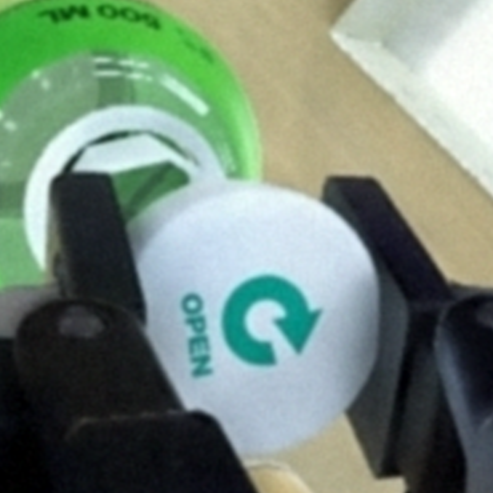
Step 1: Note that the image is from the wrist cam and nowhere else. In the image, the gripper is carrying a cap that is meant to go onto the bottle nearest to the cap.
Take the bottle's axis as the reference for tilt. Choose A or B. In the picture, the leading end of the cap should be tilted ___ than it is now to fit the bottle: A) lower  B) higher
B

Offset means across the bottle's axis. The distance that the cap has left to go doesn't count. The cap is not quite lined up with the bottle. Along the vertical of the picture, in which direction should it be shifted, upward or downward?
Upward

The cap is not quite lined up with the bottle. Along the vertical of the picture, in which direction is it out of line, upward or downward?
Downward

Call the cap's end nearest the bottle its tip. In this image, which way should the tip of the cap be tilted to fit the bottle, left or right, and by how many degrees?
Left, 4 degrees

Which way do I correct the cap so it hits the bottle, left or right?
left
